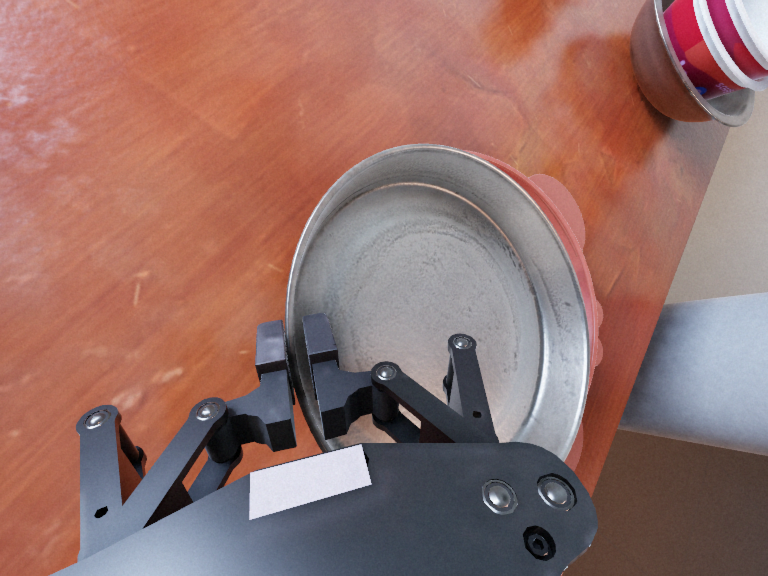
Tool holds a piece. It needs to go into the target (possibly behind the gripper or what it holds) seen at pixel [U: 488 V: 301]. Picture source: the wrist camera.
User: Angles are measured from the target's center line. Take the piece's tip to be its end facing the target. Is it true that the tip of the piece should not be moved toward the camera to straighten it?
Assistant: Yes
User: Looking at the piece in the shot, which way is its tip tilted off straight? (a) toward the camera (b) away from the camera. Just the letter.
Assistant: a
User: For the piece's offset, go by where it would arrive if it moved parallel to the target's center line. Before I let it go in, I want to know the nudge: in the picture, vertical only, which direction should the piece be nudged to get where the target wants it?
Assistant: Up
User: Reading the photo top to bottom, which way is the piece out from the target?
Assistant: Toward the bottom
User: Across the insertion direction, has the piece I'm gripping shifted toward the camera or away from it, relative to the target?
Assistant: It has shifted toward the camera.
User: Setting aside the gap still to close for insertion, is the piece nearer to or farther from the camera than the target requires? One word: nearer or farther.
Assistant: nearer
